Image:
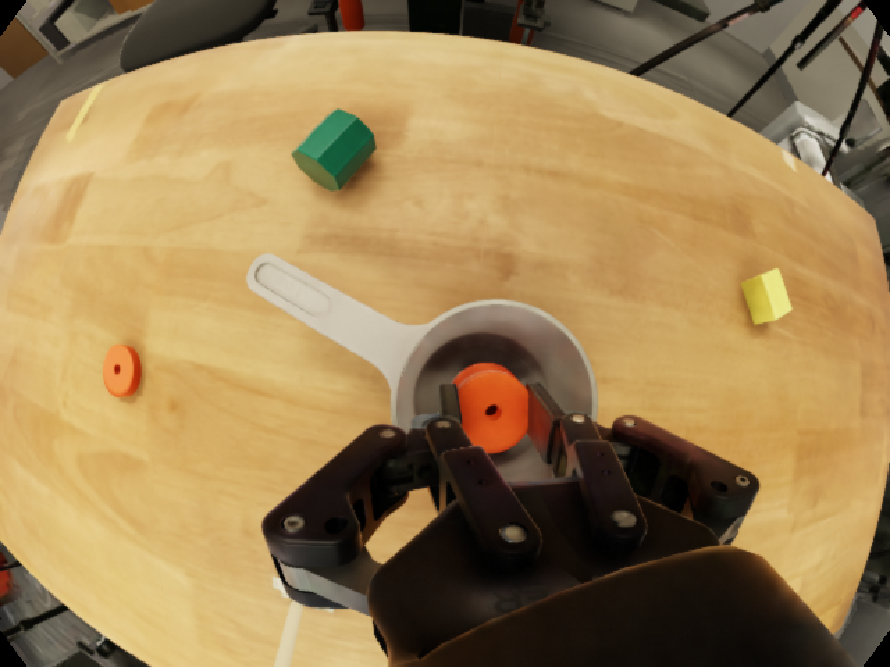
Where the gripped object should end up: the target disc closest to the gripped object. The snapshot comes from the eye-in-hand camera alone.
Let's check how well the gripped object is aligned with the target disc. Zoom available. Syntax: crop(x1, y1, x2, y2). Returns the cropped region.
crop(400, 310, 550, 460)
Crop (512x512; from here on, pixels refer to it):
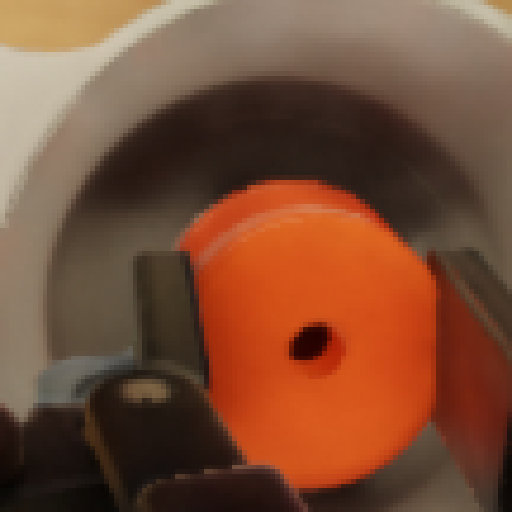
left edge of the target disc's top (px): (161, 308)
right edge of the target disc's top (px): (419, 305)
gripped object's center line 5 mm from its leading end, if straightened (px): (307, 341)
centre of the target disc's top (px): (292, 307)

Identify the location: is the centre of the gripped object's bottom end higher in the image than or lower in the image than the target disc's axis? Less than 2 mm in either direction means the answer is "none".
lower

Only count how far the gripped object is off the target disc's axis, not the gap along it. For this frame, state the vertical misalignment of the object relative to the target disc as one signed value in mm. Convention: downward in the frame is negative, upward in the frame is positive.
-4 mm
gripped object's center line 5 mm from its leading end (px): (308, 347)
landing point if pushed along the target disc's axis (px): (292, 335)

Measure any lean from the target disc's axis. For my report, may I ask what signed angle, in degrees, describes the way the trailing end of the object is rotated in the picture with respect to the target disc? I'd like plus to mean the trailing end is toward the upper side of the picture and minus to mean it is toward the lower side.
-9°

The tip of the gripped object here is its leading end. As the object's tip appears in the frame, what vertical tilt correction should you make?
Tip tilted down

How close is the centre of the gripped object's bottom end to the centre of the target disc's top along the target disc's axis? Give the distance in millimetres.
Can't tell exactly from nearly end-on: about 4 to 23 mm. A side view would help.
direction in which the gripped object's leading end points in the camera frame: [-0.05, -0.01, 1.00]
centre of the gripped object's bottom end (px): (301, 339)

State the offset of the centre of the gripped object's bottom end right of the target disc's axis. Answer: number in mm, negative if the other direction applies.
0
